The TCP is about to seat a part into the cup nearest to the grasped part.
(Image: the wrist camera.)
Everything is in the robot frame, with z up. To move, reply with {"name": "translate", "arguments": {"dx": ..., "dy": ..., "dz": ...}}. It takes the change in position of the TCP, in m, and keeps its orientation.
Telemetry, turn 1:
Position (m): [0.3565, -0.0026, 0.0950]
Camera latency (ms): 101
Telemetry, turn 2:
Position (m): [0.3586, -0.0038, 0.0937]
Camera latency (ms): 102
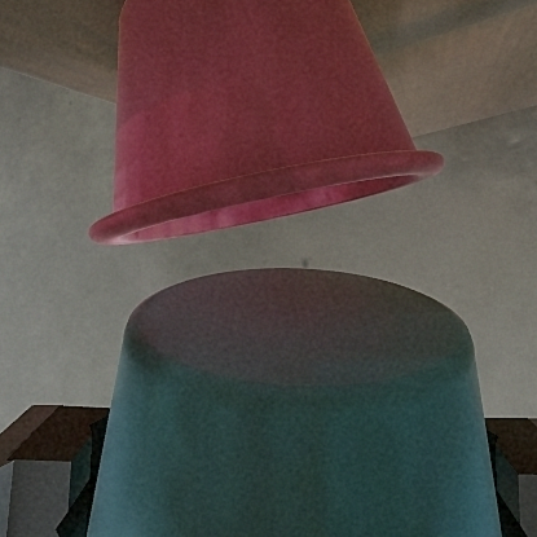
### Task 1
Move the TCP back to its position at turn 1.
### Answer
{"name": "translate", "arguments": {"dx": -0.0021, "dy": 0.0012, "dz": 0.0013}}
